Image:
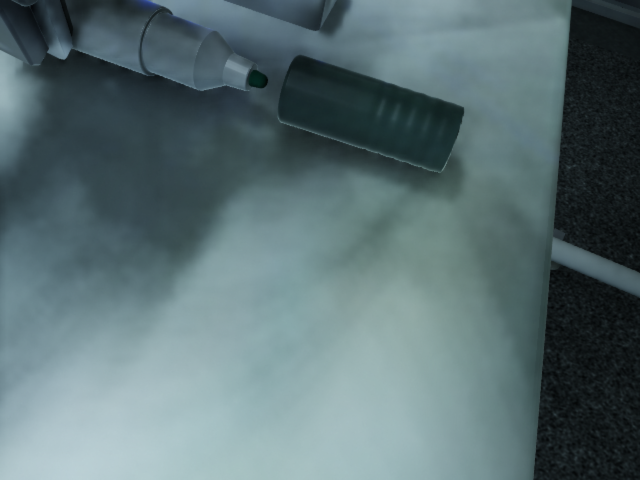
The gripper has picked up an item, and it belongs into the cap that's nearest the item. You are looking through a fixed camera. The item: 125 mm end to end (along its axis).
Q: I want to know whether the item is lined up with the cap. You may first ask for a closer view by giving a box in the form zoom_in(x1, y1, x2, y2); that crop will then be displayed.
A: zoom_in(150, 0, 340, 190)
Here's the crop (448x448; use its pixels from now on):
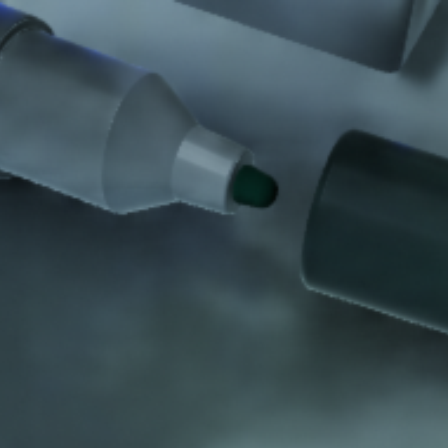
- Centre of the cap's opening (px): [327, 208]
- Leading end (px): [275, 195]
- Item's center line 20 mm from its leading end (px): [104, 131]
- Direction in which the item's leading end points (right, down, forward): [0.92, 0.38, -0.13]
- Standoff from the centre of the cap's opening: 5.2 mm
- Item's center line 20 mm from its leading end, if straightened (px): [97, 138]
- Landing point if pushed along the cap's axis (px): [322, 211]

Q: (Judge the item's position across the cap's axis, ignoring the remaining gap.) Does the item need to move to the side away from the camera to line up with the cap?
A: Yes

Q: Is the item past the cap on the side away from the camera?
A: No

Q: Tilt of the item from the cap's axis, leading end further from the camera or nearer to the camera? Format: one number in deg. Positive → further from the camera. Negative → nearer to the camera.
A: -4
